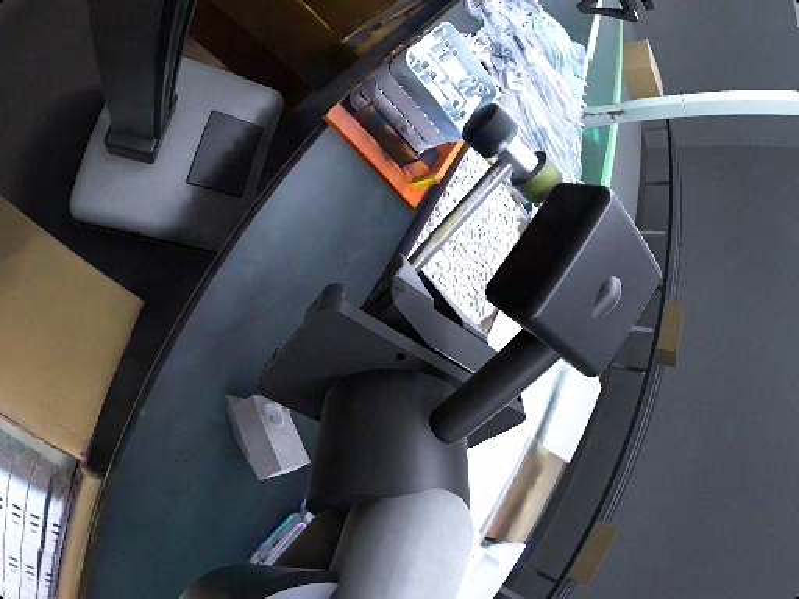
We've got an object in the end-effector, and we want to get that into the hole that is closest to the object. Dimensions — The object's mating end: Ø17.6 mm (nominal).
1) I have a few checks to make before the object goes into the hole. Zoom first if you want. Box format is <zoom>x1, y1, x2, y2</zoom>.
<zoom>180, 310, 340, 470</zoom>
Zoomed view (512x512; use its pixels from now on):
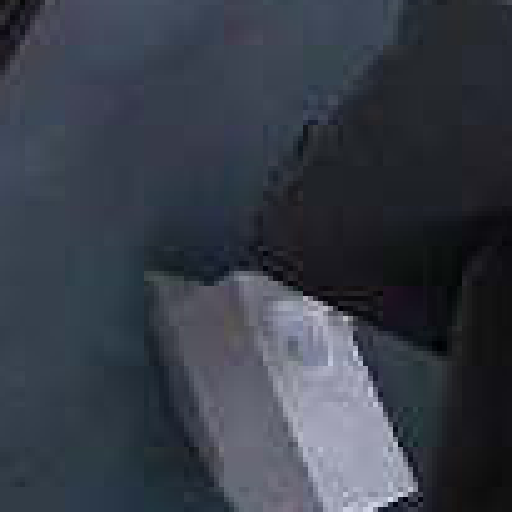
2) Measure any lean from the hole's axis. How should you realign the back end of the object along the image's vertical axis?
Tilt it down
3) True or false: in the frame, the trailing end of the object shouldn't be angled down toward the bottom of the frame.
False
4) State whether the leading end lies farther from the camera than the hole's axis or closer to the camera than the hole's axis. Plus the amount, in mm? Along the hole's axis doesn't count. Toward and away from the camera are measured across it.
Can't tell exactly from this view: probably between 6.0 mm closer and 5.0 mm farther. I'd look again from closer, or from another side.
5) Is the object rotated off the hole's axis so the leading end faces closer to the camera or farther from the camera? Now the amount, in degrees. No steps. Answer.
19.7° farther
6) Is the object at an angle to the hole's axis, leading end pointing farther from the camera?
Yes
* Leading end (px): (341, 315)
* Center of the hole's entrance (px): (302, 334)
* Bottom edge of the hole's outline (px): (322, 368)
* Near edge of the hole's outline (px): (283, 345)
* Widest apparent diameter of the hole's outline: 78 px
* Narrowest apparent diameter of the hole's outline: 42 px
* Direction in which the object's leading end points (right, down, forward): [-0.63, 0.67, 0.40]
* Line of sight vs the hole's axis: 56.1°
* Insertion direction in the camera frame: [-0.84, 0.52, 0.11]
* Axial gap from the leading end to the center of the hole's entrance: 14.2 mm
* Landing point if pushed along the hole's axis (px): (303, 337)
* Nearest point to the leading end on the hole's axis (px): (340, 313)
